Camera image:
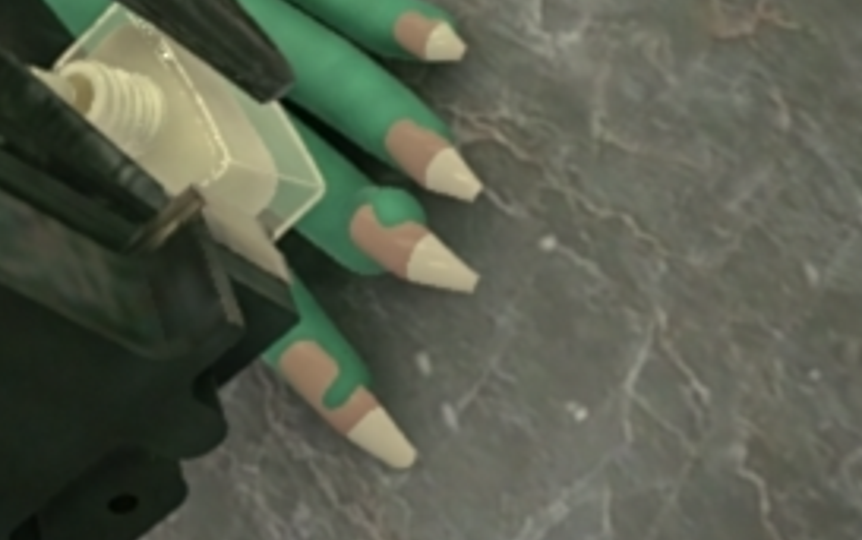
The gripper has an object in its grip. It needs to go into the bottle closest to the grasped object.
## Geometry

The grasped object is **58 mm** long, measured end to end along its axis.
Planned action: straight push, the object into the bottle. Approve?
Yes. It's lined up and straight, so push it straight in.
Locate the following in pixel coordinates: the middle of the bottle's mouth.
(75, 96)
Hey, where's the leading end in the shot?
(70, 95)
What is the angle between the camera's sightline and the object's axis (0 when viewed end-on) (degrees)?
42
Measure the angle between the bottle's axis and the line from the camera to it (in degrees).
40
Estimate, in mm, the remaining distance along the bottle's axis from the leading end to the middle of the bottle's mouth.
1.3 mm
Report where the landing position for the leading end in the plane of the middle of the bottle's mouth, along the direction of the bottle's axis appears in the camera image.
(76, 97)
